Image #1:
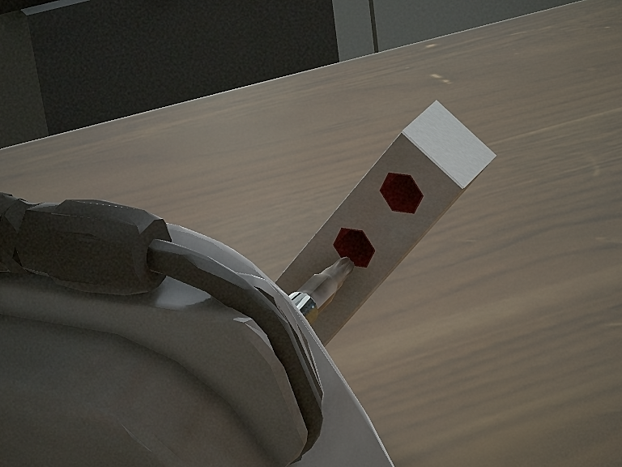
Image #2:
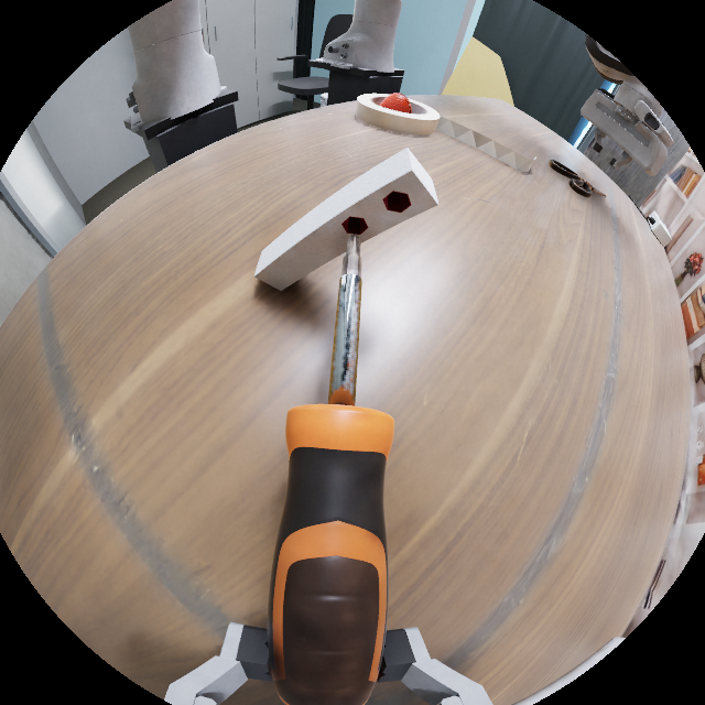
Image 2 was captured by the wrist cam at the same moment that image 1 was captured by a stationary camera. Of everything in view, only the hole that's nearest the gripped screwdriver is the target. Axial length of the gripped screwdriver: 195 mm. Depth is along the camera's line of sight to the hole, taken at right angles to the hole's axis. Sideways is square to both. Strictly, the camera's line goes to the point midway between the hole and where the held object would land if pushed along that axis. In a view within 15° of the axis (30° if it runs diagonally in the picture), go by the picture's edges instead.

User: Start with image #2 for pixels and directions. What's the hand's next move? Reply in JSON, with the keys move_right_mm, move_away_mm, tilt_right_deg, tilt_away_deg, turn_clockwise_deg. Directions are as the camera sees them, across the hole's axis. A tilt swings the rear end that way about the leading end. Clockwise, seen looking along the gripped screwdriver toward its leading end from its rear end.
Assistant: {"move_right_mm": -0.2, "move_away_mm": -2.1, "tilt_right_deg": 0, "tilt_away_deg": 0, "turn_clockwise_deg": 0}

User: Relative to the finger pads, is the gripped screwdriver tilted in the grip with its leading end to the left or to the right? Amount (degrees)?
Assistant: 0 degrees
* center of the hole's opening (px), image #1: (354, 247)
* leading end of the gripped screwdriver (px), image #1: (349, 262)
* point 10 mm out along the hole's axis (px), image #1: (335, 265)
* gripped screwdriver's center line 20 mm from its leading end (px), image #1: (311, 298)
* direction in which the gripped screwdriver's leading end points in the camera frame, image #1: [0.46, -0.42, 0.78]
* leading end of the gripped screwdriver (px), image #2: (354, 235)
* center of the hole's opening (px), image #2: (355, 225)
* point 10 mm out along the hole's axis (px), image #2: (353, 241)
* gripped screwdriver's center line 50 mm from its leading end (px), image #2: (346, 343)
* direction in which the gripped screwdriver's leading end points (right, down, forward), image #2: [0.06, -0.93, 0.37]
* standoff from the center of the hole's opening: 4 mm
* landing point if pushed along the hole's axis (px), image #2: (355, 229)
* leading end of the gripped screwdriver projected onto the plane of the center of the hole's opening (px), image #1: (355, 255)
